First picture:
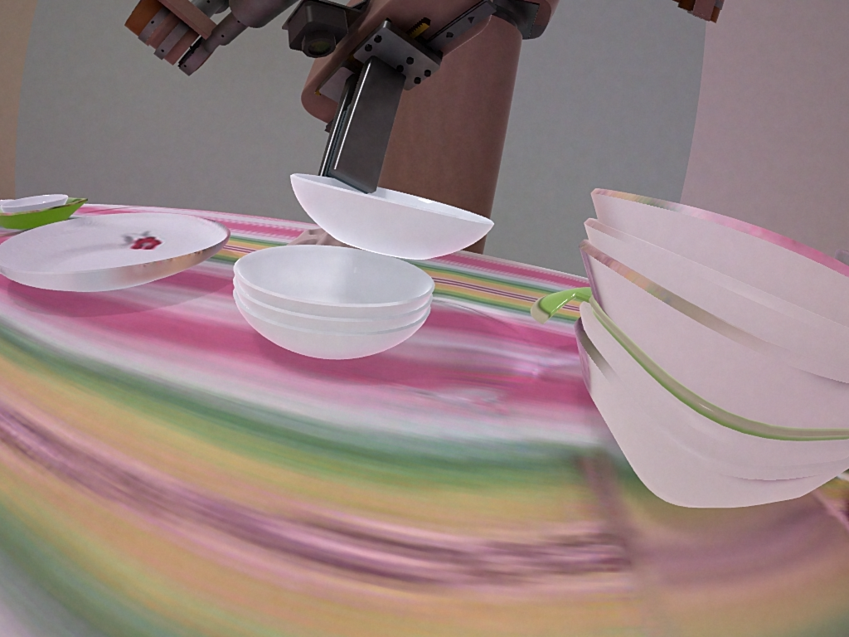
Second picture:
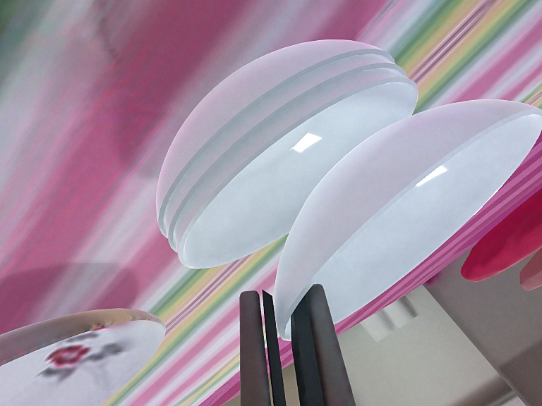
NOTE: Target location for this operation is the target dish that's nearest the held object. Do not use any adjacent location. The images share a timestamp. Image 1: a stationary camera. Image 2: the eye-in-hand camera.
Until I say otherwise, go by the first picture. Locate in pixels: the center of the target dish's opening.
[334, 268]
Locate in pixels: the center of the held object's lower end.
[381, 244]
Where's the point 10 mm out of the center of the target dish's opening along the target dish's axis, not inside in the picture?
[337, 243]
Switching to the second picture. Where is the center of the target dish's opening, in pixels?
[303, 182]
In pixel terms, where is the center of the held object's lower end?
[360, 178]
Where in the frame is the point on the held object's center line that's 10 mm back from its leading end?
[387, 207]
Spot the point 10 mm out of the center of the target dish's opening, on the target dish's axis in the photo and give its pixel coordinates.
[324, 211]
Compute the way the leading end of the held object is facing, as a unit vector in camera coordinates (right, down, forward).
[-0.59, -0.72, 0.36]
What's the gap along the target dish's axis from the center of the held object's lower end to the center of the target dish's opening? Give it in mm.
11.6 mm
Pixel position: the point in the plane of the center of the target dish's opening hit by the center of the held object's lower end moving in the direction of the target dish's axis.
[332, 143]
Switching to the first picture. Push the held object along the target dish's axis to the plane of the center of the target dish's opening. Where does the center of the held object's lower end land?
[377, 272]
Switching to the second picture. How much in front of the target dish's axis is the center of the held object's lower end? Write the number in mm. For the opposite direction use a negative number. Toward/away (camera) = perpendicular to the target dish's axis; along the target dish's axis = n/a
11.3
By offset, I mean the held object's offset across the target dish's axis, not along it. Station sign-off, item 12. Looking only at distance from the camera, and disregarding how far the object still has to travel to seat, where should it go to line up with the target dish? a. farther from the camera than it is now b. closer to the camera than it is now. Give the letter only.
a
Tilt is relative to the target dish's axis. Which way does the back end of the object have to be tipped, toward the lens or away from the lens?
Away from the lens
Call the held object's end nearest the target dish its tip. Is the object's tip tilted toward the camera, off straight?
No.
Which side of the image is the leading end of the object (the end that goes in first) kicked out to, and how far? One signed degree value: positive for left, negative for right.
3°
